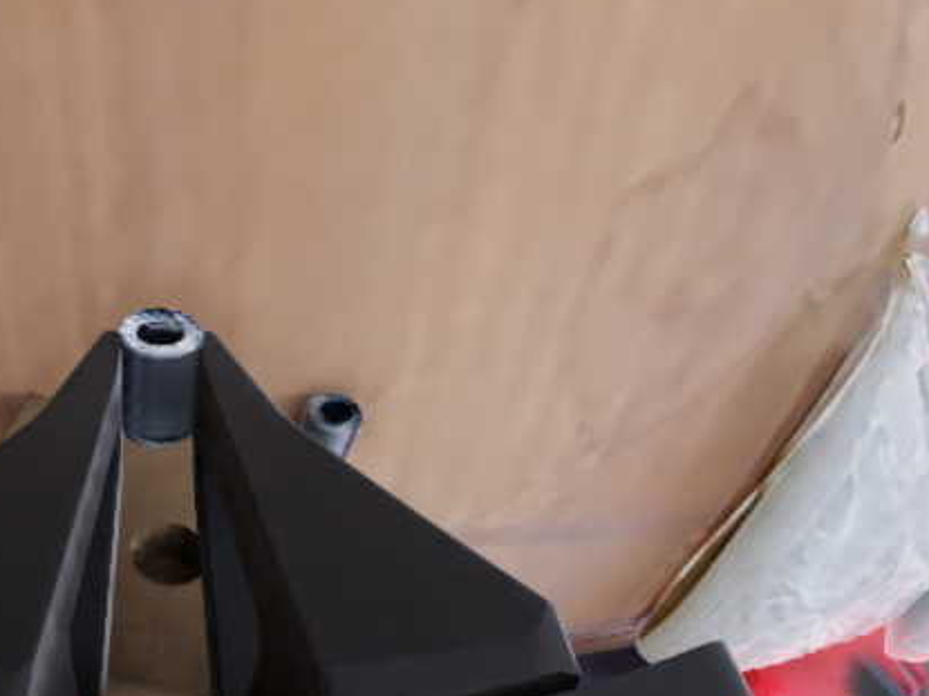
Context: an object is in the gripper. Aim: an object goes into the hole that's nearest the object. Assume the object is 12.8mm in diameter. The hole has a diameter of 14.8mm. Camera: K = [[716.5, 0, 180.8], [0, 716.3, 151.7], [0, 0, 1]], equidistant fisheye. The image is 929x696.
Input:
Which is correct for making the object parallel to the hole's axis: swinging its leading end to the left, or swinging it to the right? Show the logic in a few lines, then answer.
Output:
Leading end at [158, 422]
10 mm back along its center line: [159, 375]
If it were straight, that would be at [166, 376]
The difference has a component of 7.2 px to the left
At about 6.57 px/mm, that's 7.2 / 6.57 = 1.1 mm
Its tail end leans asin(1.1 / 10) = 6° that way, so its leading end points to the right
So: left
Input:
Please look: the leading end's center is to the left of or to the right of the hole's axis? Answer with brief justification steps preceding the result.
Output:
Leading end at [158, 422], hole at [169, 553]
Gap along the axis ≈ 28.8 mm
Pushed straight in, it lands at [138, 529]
Its miss has a component of 35.0 px to the left
Scale that way ≈ 5.48 px/mm
Offset = 35.0 / 5.48 = 6.4 mm
So: left
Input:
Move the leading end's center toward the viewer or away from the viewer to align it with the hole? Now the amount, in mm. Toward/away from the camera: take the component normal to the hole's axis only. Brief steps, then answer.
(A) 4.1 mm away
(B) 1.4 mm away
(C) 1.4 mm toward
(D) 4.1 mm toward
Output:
Leading end at [158, 422], hole at [169, 553]
Gap along the axis ≈ 28.8 mm
Pushed straight in, it lands at [138, 529]
Its miss has a component of 16.9 px away from the viewer
Scale that way ≈ 4.15 px/mm
Offset = 16.9 / 4.15 = 4.1 mm
So: D
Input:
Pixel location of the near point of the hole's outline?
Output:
[163, 584]
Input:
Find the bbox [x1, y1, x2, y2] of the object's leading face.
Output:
[119, 397, 197, 450]
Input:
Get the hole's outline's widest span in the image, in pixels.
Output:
82 px
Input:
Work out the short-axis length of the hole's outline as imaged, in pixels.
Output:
61 px
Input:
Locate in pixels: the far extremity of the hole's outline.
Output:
[175, 523]
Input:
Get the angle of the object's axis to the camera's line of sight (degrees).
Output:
47 degrees
